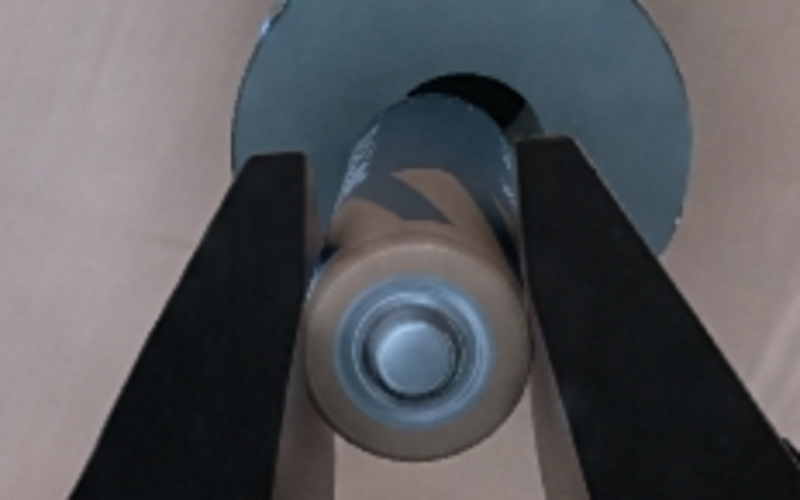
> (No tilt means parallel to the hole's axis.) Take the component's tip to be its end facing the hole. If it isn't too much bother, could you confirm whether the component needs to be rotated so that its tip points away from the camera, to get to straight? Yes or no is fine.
No

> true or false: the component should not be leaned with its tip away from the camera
true

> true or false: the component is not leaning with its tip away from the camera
false

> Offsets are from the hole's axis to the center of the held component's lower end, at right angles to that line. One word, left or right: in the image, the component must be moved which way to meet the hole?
right

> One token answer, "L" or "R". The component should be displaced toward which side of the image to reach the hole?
R
